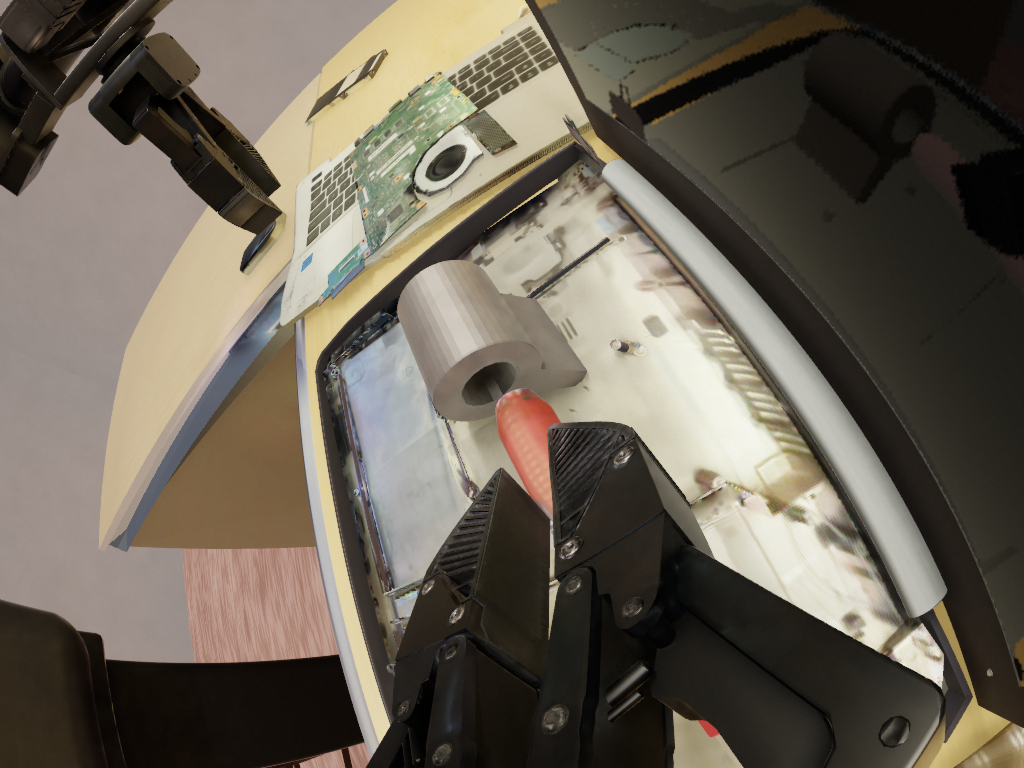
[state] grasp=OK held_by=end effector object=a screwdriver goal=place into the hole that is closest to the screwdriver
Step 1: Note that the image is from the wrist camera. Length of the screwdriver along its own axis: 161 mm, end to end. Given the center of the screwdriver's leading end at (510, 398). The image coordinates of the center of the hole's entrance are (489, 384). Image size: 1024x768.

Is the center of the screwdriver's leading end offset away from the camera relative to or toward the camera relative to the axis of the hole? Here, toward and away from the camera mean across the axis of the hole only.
toward
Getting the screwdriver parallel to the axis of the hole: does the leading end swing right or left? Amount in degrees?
0.9° right
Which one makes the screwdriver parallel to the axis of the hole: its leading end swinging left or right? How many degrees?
0.9° right
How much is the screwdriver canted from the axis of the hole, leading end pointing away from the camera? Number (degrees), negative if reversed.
-4.2
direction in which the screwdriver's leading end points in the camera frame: [-0.45, -0.75, 0.48]
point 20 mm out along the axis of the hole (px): (510, 423)
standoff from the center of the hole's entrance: 0.0110 m
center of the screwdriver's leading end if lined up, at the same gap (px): (500, 405)
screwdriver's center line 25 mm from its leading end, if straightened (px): (539, 450)
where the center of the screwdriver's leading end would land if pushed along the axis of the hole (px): (498, 377)
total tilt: 4.3°
